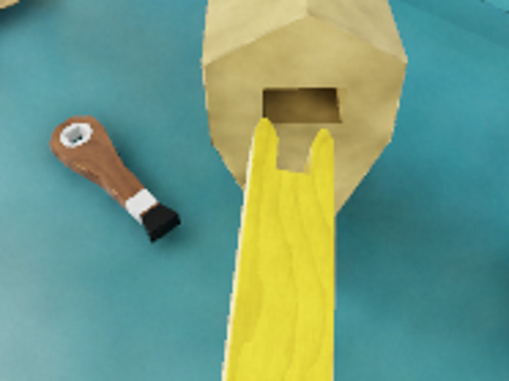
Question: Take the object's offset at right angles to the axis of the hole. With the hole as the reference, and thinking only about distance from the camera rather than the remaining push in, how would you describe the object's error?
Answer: Closer to the camera than the target

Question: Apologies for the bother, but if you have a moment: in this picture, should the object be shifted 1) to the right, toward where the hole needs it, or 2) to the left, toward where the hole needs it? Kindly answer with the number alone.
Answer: 1

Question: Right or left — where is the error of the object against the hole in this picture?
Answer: Left

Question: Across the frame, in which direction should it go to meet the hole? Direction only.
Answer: right

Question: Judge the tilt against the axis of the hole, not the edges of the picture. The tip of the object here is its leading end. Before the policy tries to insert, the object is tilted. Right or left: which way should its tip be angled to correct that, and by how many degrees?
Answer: Left, 5 degrees

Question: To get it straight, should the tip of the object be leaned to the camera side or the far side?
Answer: Lean it 2° to the camera side.

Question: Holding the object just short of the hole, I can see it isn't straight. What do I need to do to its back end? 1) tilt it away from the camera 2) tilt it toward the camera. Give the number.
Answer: 1

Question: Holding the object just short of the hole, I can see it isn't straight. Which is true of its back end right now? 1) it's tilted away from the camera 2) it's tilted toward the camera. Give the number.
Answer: 2

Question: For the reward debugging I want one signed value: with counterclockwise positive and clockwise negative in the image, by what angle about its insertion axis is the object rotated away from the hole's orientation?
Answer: -10°
